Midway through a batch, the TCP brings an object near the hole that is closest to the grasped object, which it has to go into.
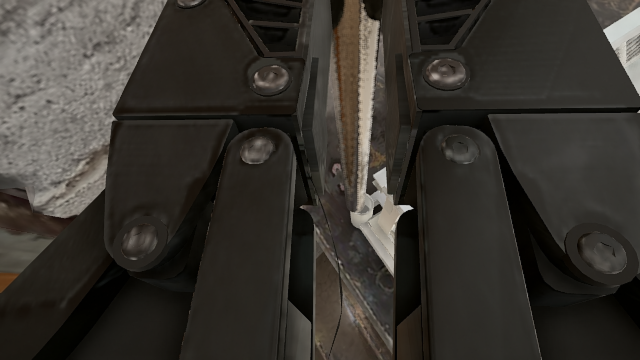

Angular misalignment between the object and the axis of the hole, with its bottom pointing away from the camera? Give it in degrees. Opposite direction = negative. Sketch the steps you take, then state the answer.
If it were straight, the object would be seen about 16° from end-on
It's seen about 15° from end-on
Its top leans 16 - 15 = 1° nearer to the camera, so its bottom points further from the camera
Final answer: 1
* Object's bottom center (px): [355, 203]
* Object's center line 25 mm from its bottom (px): [355, 195]
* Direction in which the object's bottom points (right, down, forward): [0.11, 0.32, 0.94]
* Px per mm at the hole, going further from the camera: 1.1

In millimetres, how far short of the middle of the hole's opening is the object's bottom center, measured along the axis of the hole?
Hard to tell at this size: roughly 0 to 7 mm. A closer look would settle it.
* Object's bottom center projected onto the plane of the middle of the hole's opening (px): [355, 204]
